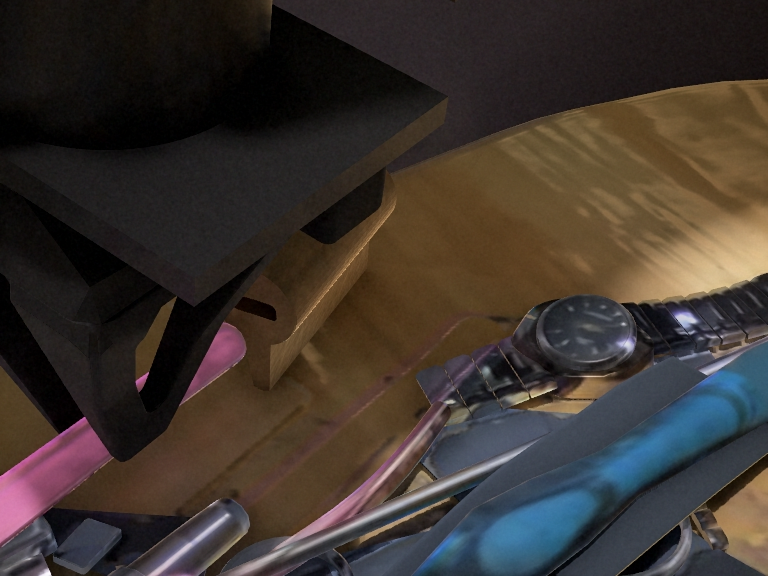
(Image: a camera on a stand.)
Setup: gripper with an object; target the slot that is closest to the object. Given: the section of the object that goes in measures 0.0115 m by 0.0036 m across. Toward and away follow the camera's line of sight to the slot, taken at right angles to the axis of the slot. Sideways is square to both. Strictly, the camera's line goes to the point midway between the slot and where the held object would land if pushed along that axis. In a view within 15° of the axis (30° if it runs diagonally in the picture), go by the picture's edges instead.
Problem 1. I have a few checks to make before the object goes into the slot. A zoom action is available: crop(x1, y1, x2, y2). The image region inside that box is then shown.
crop(190, 240, 340, 390)
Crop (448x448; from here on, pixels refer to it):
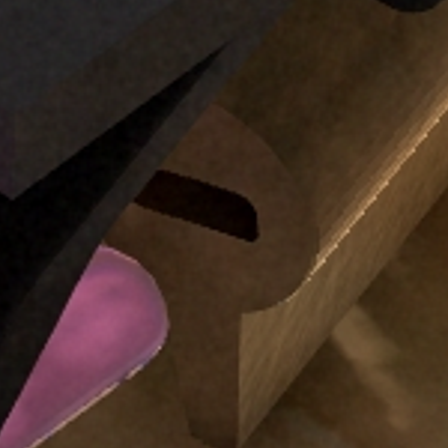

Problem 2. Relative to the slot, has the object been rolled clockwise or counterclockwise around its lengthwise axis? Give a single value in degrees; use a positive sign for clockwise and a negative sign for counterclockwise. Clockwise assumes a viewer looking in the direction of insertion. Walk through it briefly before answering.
Across its leading end, its midline runs from (116, 243) to (177, 314)
Matched to the slot, that would run from (111, 260) to (182, 296)
So it's rolled about 34° clockwise
So: 34

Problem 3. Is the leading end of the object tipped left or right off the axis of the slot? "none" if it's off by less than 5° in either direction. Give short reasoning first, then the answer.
Leading end at (146, 278)
10 mm back along its center line: (61, 341)
If it were straight, that would be at (82, 354)
The difference has a component of 24.5 px left
At about 12.86 px/mm, that's 24.5 / 12.86 = 1.9 mm
Its tail end leans asin(1.9 / 10) = 11° that way, so its leading end points right
So: right
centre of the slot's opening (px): (188, 199)
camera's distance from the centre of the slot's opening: 36.1 cm
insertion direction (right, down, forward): [0.44, -0.57, 0.70]
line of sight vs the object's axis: 55°
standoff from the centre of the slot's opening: 9.8 mm
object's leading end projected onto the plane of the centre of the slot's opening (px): (208, 207)
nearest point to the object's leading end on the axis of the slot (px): (127, 271)
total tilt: 12°
